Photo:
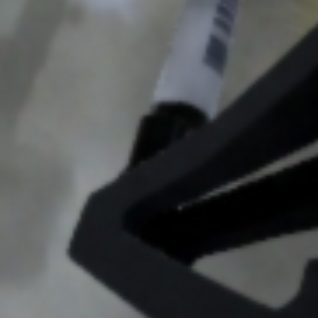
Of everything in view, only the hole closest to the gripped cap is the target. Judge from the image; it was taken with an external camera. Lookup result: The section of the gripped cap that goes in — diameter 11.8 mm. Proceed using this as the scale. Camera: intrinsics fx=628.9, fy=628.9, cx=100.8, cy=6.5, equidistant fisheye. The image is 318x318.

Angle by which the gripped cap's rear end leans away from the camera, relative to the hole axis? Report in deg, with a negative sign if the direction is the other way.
-2
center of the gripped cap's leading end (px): [165, 126]
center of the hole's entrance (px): [180, 117]
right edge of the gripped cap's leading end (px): [192, 132]
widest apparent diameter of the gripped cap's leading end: 54 px
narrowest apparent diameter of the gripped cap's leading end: 27 px
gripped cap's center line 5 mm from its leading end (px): [160, 145]
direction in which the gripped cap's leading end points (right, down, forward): [0.27, -0.73, 0.63]
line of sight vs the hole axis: 61°
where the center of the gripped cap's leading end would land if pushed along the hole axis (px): [169, 114]
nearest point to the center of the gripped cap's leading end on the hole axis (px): [177, 129]
